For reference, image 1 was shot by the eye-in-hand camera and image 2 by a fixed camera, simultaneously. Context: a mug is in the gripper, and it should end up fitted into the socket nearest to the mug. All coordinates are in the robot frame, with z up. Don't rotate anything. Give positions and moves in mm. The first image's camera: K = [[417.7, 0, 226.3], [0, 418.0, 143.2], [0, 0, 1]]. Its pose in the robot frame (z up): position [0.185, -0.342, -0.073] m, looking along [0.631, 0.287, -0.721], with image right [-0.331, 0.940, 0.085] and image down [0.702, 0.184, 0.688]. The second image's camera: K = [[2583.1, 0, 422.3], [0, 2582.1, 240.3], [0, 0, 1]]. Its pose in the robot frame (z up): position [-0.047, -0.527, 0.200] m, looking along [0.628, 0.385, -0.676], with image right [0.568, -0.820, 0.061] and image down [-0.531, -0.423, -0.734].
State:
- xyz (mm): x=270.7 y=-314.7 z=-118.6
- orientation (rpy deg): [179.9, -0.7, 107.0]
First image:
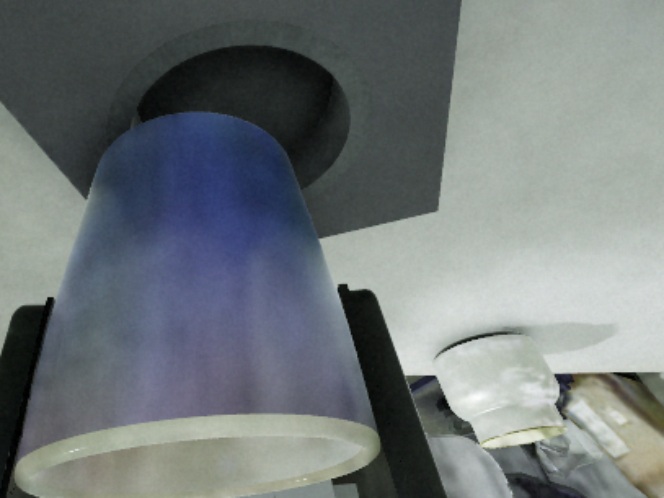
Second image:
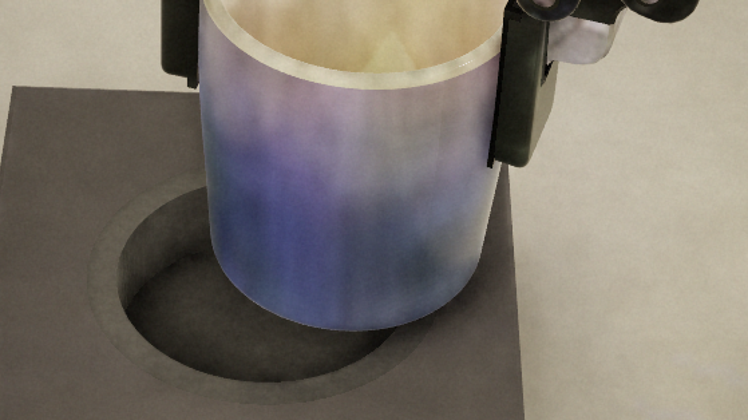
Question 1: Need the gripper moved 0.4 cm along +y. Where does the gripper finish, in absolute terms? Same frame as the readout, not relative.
x=270.7 y=-310.7 z=-118.6
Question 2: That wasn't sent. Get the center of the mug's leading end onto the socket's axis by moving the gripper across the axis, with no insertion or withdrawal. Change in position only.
x=-15.9 y=8.3 z=0.0
